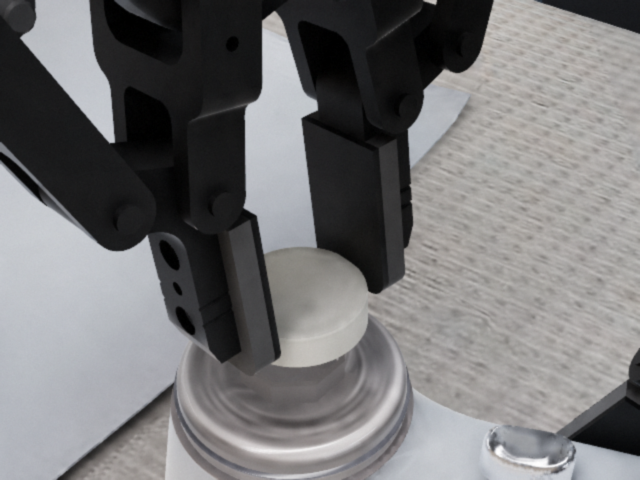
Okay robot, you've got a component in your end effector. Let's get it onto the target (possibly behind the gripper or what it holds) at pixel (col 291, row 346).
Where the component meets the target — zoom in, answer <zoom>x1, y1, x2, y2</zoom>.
<zoom>180, 210, 390, 420</zoom>
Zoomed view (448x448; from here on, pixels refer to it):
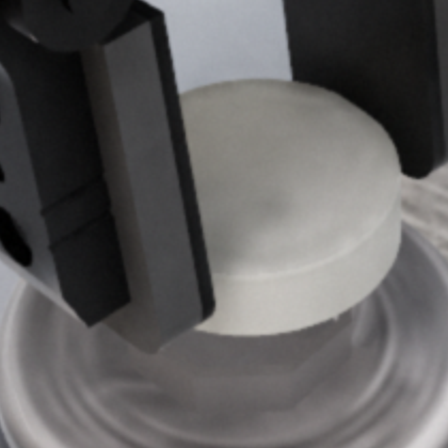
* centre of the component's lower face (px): [254, 229]
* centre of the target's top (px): [238, 292]
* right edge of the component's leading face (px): [401, 223]
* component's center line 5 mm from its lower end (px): [252, 193]
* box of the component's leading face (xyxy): [108, 134, 400, 334]
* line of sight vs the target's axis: 43 degrees
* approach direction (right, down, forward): [-0.01, 0.75, 0.66]
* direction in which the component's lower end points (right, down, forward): [0.04, 0.78, 0.63]

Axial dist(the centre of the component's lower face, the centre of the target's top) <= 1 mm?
no
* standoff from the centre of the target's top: 7.2 mm
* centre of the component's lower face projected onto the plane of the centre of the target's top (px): [255, 277]

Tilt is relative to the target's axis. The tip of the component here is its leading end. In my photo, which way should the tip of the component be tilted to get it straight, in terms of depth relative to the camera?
Away from the camera

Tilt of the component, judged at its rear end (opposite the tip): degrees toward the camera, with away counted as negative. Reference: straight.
-2°

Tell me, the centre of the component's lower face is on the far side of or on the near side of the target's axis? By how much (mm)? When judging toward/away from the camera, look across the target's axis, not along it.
2.0 mm to the far side

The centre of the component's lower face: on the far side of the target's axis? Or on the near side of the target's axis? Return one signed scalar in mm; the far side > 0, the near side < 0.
2.0

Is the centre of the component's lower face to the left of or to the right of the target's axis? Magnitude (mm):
1.8 mm right

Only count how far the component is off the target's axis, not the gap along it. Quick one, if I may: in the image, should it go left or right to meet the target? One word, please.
left
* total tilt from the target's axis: 3 degrees
